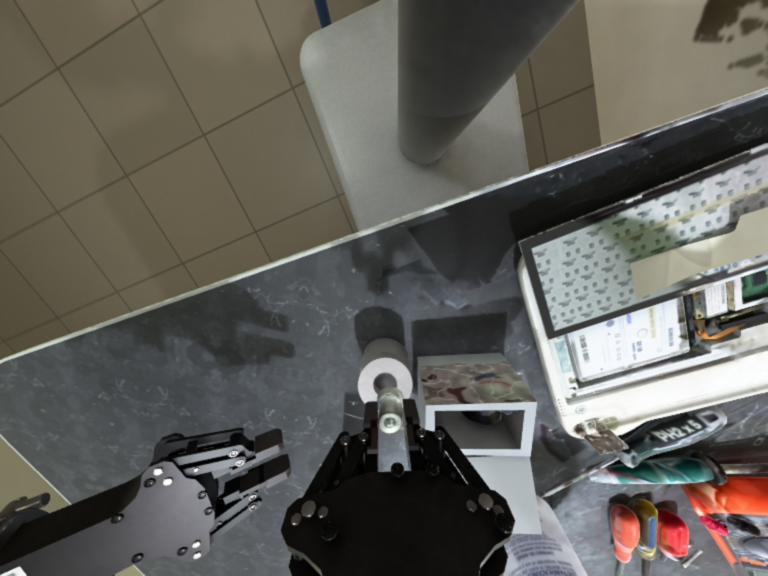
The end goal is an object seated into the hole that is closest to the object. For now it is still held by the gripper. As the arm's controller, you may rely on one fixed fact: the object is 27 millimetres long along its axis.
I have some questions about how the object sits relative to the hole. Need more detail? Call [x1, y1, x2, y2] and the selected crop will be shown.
[340, 360, 440, 460]
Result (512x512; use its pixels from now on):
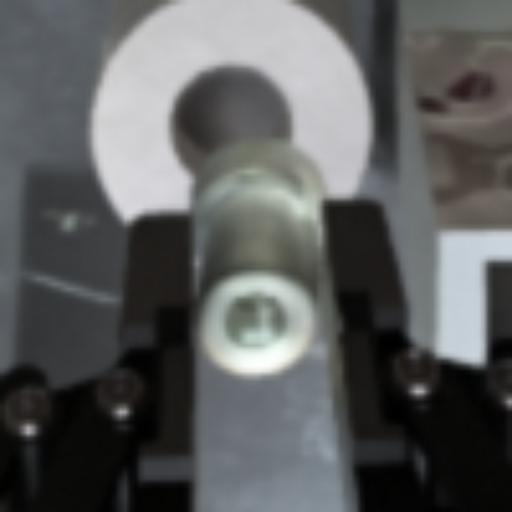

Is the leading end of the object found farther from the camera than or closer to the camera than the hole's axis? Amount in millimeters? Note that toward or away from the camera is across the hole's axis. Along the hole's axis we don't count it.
3 mm closer

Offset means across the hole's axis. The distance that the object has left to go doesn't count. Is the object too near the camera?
Yes

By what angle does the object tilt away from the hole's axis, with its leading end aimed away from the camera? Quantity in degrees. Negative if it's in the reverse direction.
-13

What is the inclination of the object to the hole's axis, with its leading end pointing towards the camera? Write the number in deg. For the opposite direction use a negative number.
13

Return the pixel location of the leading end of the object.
(259, 197)

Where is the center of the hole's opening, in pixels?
(232, 128)

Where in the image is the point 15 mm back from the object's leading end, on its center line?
(266, 269)

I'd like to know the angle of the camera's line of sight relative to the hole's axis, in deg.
20

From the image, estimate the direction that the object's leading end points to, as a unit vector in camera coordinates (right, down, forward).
[-0.04, -0.21, 0.98]

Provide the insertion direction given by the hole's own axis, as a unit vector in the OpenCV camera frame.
[-0.04, 0.02, 1.00]

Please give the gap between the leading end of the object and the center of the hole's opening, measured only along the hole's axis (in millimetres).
36

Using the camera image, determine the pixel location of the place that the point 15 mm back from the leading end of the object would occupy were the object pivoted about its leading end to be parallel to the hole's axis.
(267, 245)

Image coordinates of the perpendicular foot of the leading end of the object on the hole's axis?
(244, 219)

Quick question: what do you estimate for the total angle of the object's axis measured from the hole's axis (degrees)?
13
